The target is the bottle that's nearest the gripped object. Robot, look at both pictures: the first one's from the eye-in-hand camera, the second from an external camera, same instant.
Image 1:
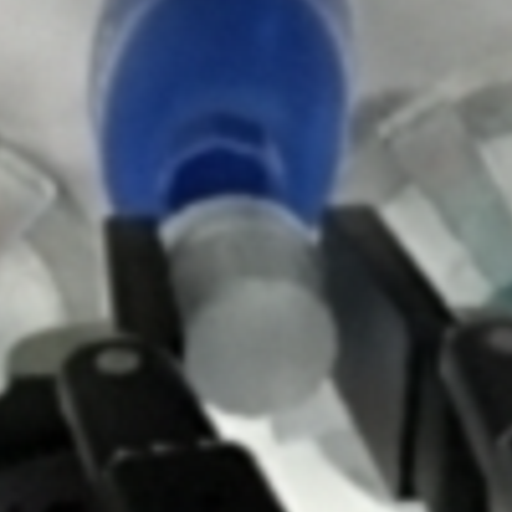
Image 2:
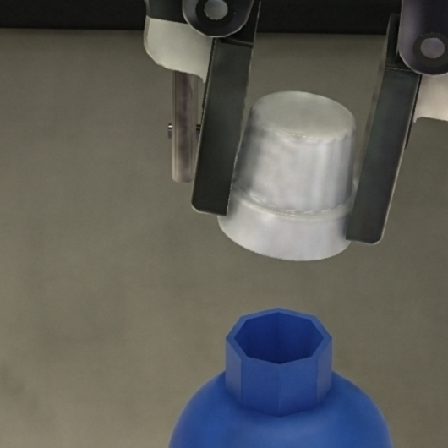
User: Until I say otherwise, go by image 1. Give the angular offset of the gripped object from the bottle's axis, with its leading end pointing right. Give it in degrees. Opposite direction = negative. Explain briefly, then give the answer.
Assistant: Leading end at [229, 279]
20 mm back along its center line: [255, 339]
If it were straight, that would be at [230, 352]
The difference has a component of 24.6 px right
At about 8.28 px/mm, that's 24.6 / 8.28 = 3.0 mm
Its back end leans asin(3.0 / 20) = 9° that way, so its leading end points left
Final answer: -9
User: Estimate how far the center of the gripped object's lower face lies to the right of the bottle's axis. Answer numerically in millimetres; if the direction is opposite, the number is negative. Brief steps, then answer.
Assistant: Leading end at [229, 279], bottle at [220, 195]
Gap along the axis ≈ 25.3 mm
Pushed straight on, it lands at [228, 206]
Its miss has a component of 7.7 px right
Scale that way ≈ 6.58 px/mm
Offset = 7.7 / 6.58 = 1.2 mm
Final answer: 1.2
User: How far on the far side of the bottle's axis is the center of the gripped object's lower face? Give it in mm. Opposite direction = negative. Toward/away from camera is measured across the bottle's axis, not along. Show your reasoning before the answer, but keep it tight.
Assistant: Image 1: leading end at [229, 279], bottle at [220, 195]
Image 2: leading end at [284, 228], bottle at [278, 337]
Let g be the gap along the axis, d the offset away from image 1's camera, and s the offset to the right in image 1
s ≈ 1.2 mm
In image 1 it looks 11.5 mm out along the axis: 0.39 g + 0.92 d - 0.01 s = 11.5
In image 2 it looks 19.7 mm out along the axis: 0.82 g - 0.57 d - 0.03 s = 19.7
Solving: g = 25.3 mm, d = 1.8 mm
Final answer: 1.8
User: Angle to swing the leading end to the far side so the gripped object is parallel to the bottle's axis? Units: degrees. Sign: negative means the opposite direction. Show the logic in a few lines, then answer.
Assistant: Leading end at [229, 279]
20 mm back along its center line: [255, 339]
If it were straight, that would be at [230, 352]
The difference has a component of 12.1 px to the near side
At about 7.14 px/mm, that's 12.1 / 7.14 = 1.7 mm
Its back end leans asin(1.7 / 20) = 5° that way, so its leading end points to the far side
Final answer: -5
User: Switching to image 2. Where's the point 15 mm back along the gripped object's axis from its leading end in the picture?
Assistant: [297, 155]
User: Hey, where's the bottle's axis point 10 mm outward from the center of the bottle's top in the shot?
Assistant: [278, 292]
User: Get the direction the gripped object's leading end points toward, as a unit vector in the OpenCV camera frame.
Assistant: [-0.15, 0.87, 0.48]
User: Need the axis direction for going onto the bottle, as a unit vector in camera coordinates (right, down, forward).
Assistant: [0.00, 0.84, 0.55]
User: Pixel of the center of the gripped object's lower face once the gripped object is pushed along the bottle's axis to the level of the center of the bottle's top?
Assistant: [284, 343]
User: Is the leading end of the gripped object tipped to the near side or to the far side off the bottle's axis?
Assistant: near side
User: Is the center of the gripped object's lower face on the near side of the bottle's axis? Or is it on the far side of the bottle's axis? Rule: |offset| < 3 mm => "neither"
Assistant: neither
